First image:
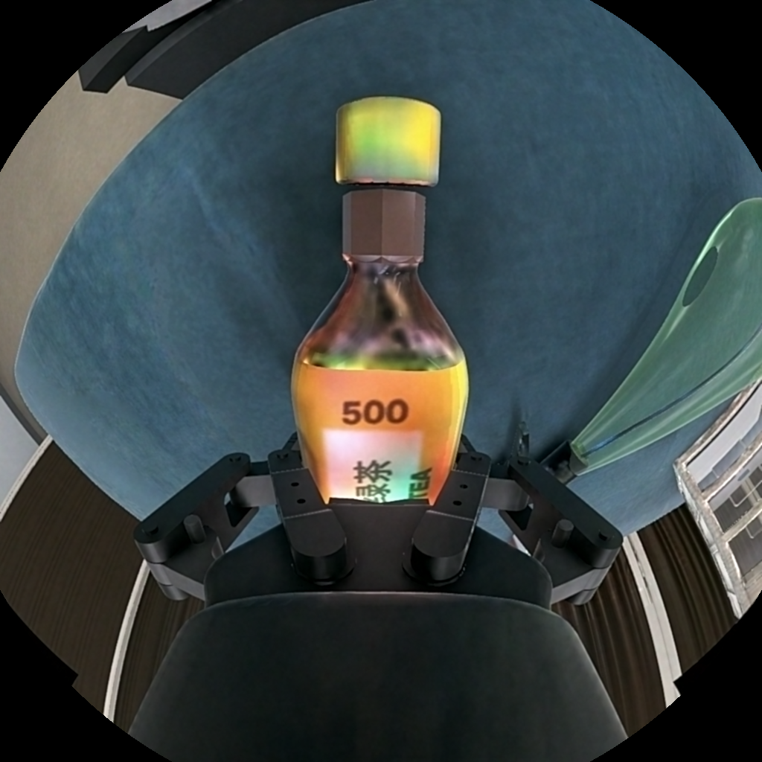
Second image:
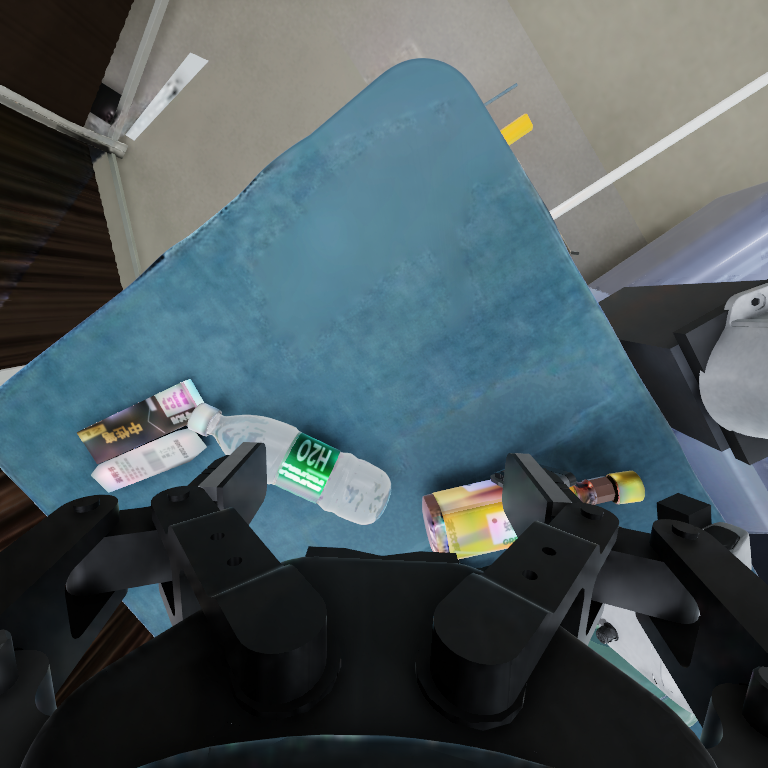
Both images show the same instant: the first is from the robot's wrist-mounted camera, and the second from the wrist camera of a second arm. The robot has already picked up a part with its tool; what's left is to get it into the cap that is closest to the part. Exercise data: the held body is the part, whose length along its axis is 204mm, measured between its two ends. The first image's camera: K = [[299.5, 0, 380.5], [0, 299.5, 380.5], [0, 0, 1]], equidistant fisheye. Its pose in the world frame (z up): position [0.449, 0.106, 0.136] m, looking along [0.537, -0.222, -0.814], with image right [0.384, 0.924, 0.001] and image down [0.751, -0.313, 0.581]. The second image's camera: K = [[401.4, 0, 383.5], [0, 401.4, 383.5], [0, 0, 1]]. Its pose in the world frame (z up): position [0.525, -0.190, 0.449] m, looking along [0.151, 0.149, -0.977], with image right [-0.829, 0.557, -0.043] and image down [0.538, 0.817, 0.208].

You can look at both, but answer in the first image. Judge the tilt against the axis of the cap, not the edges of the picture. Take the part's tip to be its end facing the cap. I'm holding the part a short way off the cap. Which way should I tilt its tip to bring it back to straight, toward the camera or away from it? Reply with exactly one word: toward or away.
toward
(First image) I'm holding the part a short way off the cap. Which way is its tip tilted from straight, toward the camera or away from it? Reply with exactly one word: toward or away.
away
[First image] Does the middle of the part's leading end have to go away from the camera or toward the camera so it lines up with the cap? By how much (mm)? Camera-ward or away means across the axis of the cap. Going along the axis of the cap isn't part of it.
1.8 mm toward
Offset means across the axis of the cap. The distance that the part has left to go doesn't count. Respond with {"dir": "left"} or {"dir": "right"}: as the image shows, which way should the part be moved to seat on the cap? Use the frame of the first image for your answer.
{"dir": "right"}
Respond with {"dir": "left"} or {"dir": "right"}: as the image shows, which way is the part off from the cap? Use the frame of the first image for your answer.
{"dir": "left"}
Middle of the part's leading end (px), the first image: (383, 195)
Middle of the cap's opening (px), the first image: (386, 184)
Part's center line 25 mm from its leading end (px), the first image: (382, 265)
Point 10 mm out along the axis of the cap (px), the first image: (386, 212)
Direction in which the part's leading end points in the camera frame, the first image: [0.02, -0.89, -0.46]
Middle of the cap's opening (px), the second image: (611, 489)
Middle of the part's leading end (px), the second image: (607, 488)
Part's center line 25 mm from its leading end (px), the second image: (585, 493)
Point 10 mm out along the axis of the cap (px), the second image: (602, 490)
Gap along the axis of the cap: 4.0 mm
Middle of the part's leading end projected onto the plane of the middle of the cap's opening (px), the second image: (610, 487)
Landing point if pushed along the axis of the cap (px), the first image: (384, 184)
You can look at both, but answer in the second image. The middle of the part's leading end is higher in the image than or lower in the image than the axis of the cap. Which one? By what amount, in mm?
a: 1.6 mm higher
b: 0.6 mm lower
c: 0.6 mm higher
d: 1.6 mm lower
a
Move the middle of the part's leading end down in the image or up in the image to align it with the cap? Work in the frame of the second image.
Down
